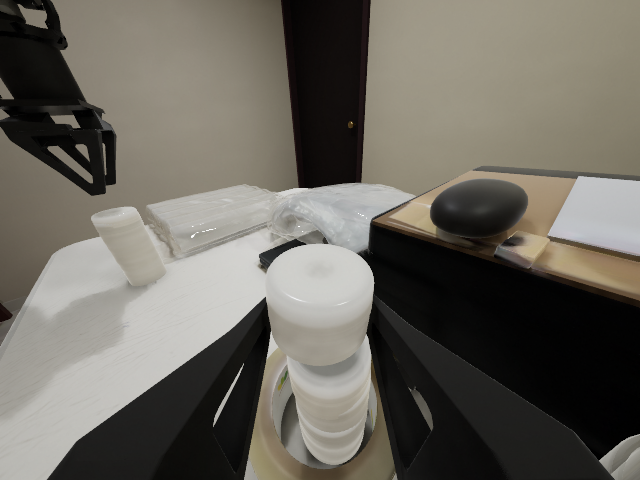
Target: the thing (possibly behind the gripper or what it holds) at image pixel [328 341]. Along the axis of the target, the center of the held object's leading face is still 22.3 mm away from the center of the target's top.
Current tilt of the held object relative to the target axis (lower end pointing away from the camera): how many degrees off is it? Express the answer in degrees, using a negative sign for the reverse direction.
1
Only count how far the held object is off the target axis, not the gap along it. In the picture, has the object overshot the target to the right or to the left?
It has overshot to the left.
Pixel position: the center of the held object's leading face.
(319, 317)
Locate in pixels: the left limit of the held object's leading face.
(271, 317)
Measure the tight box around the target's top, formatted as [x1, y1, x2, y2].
[288, 311, 368, 385]
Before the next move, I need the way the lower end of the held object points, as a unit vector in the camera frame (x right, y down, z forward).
[-0.01, 0.87, 0.49]
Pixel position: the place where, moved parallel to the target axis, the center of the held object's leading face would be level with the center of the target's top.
(320, 342)
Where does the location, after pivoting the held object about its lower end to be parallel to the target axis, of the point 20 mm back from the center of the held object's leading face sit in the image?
(317, 290)
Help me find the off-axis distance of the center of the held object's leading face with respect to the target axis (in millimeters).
5
